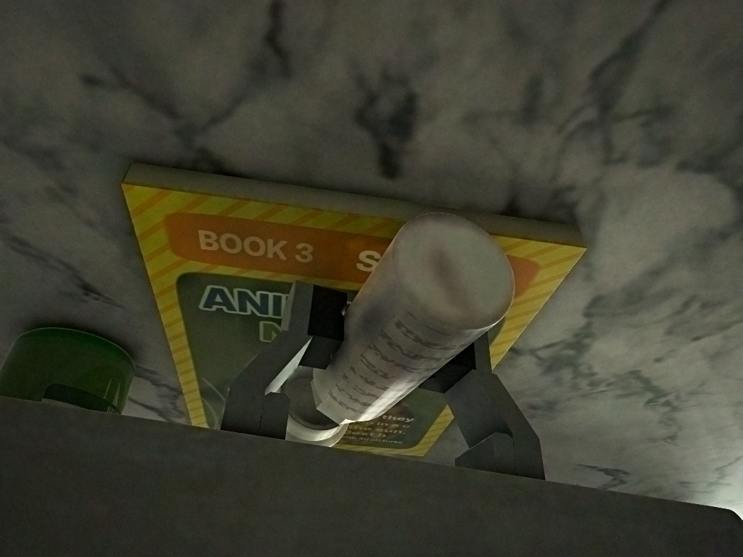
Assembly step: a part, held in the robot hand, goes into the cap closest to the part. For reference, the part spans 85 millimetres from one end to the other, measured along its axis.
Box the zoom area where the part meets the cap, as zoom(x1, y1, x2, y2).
zoom(200, 200, 510, 510)
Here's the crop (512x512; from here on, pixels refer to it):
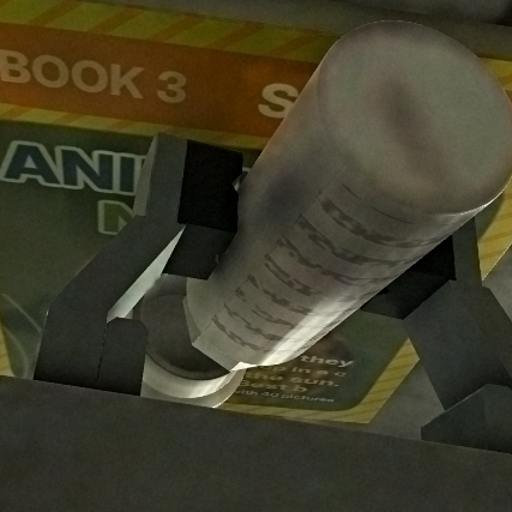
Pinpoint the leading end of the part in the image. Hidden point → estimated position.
(238, 314)
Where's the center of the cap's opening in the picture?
(195, 317)
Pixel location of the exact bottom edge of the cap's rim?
(192, 372)
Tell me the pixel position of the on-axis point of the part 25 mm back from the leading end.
(276, 272)
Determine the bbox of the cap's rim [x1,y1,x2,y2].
[140, 267, 249, 372]
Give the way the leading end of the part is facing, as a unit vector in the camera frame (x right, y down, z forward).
[-0.32, 0.48, 0.81]
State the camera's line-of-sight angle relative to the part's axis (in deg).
24
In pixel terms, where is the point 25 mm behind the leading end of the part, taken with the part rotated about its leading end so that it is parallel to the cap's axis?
(278, 257)
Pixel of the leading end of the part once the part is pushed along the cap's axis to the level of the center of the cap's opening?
(215, 346)
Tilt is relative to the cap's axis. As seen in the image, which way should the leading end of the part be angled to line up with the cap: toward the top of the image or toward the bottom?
bottom
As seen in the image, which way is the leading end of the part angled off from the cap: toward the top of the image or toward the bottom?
top
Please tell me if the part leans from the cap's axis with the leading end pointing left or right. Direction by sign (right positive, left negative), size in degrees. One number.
1
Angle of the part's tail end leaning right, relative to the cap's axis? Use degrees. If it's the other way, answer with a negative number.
-1
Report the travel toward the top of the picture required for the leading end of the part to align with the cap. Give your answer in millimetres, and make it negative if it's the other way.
6
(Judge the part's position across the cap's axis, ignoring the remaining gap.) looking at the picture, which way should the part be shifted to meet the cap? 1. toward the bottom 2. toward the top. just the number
2
